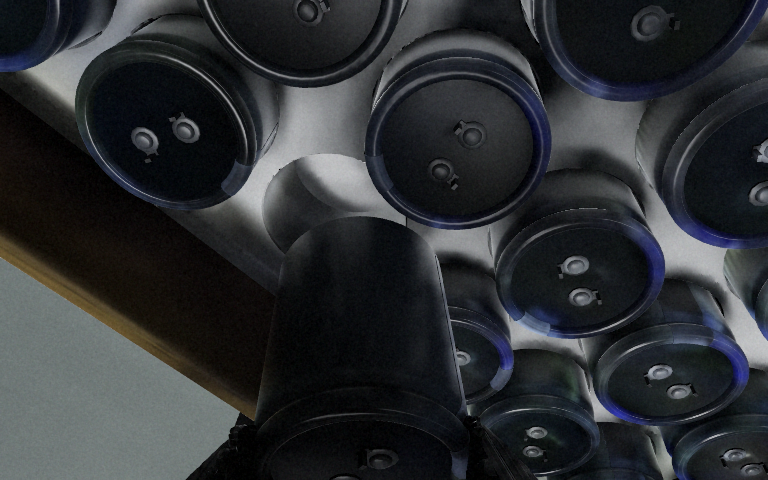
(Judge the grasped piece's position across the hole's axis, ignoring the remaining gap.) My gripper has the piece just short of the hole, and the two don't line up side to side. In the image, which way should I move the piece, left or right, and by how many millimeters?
Left, 10.6 mm
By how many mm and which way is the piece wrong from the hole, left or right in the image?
10.6 mm right
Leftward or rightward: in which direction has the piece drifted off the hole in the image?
Rightward
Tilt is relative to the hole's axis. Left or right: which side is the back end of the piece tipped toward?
Right
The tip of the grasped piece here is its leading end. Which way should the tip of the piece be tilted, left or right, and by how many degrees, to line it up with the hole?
Right, 8 degrees
